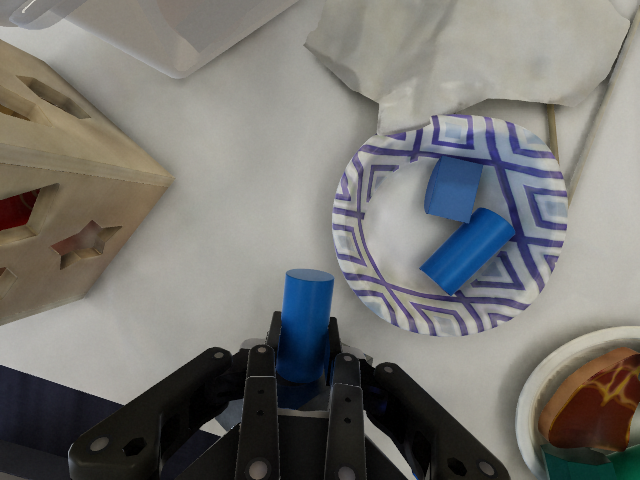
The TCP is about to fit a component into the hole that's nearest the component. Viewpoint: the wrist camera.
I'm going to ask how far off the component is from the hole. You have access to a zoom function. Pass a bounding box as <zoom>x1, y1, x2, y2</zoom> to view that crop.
<zoom>210, 220, 410, 420</zoom>
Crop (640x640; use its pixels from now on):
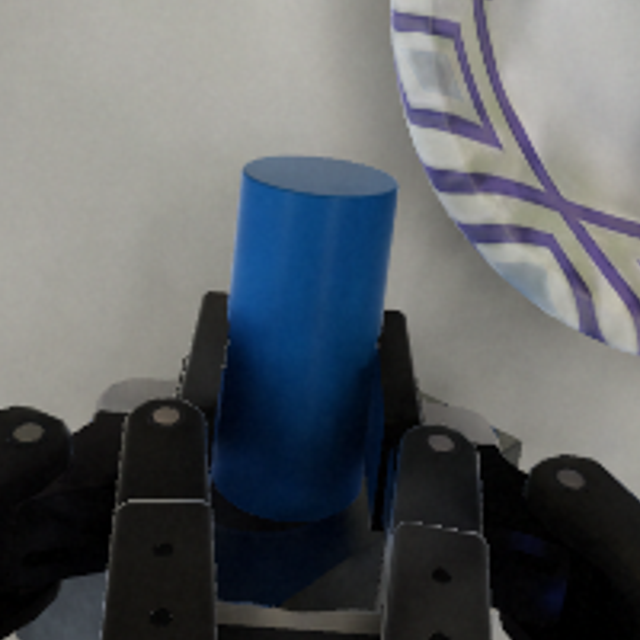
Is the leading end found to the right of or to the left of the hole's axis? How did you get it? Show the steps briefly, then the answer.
Leading end at (287, 474), hole at (257, 481)
Gap along the axis ≈ 2.4 mm
Pushed straight in, it lands at (286, 486)
Its miss has a component of 28.8 px to the right
Scale that way ≈ 5.15 px/mm
Offset = 28.8 / 5.15 = 5.6 mm
Final answer: right
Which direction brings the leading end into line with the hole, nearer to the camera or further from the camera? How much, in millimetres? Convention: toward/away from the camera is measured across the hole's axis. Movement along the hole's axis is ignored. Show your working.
Leading end at (287, 474), hole at (257, 481)
Gap along the axis ≈ 2.4 mm
Pushed straight in, it lands at (286, 486)
Its miss has a component of 1.4 px nearer to the camera
Scale that way ≈ 3.06 px/mm
Offset = 1.4 / 3.06 = 0.5 mm
Final answer: 0.5 mm further
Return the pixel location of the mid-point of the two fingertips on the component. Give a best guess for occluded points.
(299, 345)
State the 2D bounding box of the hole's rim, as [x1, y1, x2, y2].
[179, 439, 333, 532]
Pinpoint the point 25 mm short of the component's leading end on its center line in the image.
(301, 352)
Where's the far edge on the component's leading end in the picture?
(291, 434)
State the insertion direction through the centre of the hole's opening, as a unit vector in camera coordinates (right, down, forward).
[-0.12, 0.99, 0.12]
